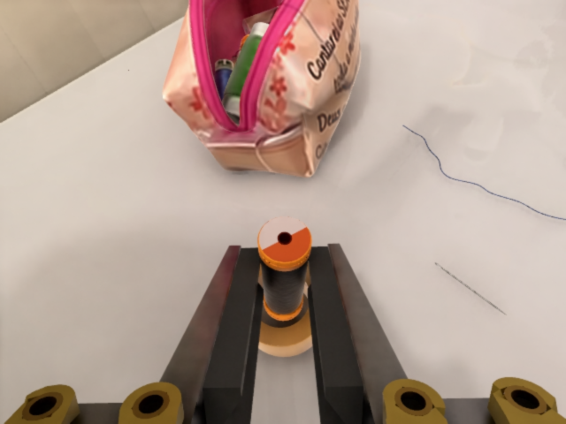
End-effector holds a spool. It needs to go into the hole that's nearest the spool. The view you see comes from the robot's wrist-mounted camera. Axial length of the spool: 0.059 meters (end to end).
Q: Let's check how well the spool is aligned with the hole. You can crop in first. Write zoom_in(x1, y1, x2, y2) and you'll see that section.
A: zoom_in(210, 220, 370, 380)
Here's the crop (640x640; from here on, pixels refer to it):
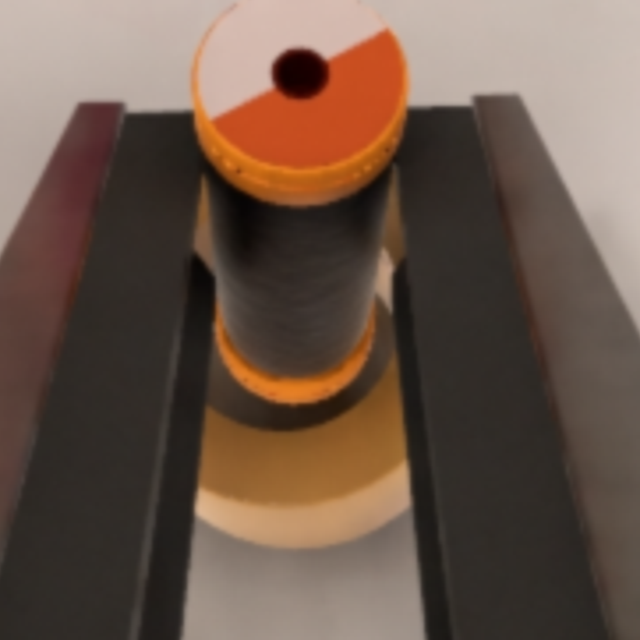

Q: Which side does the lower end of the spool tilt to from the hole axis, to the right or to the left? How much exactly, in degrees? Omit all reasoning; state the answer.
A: 5 degrees left

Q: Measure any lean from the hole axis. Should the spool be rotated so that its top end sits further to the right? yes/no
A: no
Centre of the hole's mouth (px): (280, 307)
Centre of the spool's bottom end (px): (294, 327)
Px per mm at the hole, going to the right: 8.7
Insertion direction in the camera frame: [0.09, 0.53, 0.84]
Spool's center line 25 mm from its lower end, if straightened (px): (273, 243)
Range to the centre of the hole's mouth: 17.9 cm
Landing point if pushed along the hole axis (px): (296, 335)
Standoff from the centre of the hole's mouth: 2.7 mm

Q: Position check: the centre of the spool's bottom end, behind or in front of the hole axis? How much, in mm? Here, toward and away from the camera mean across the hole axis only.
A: 3.7 mm in front

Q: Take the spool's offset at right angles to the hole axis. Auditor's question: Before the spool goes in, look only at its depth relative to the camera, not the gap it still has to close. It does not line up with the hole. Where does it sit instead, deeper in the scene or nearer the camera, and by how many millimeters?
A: Nearer the camera, 3.7 mm
